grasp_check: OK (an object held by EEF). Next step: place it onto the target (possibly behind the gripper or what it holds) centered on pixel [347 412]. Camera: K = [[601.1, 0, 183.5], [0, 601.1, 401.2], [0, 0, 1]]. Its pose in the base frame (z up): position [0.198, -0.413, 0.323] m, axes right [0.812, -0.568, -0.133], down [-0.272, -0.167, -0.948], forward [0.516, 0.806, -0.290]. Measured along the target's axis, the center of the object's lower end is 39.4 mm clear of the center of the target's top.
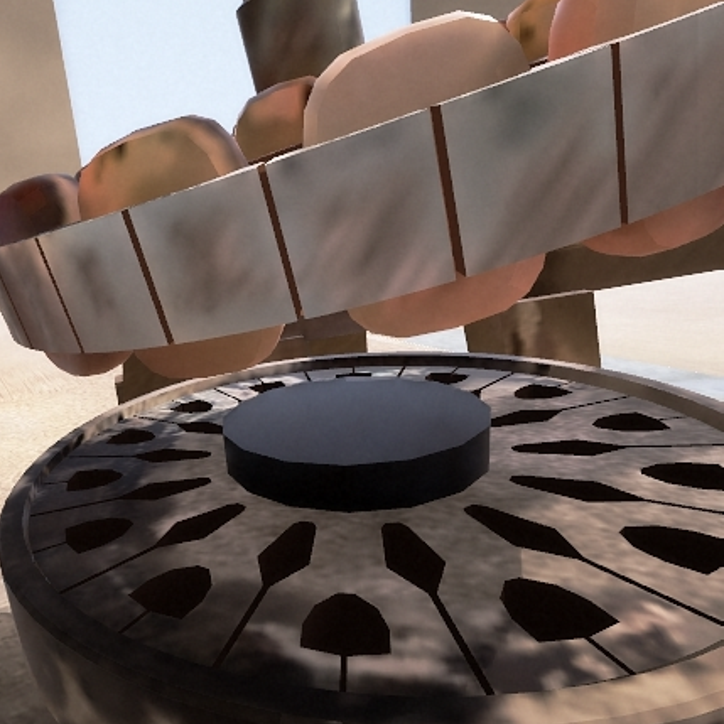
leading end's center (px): [347, 241]
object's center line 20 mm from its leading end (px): [323, 136]
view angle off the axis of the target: 71°
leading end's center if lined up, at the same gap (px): [337, 238]
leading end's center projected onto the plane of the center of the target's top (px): [357, 428]
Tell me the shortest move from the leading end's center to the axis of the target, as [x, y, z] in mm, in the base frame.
[6.9, 8.5, 0.0]
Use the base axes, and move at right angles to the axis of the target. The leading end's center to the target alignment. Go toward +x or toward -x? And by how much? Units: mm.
+x, 6.9 mm
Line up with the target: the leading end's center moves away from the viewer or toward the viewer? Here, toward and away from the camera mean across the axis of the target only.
away
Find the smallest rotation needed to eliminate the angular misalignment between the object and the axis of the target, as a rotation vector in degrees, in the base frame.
[2, 12, 0]
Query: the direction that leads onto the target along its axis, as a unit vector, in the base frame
[0.00, 0.00, -1.00]
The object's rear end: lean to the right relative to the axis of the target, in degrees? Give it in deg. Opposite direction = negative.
-9
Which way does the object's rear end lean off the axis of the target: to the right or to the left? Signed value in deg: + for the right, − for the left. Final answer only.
-9
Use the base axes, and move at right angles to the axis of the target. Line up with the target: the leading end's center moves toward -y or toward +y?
+y
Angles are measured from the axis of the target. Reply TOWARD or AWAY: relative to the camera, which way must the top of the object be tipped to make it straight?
AWAY
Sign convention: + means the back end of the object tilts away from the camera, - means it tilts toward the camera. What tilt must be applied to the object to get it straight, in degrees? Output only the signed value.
+7
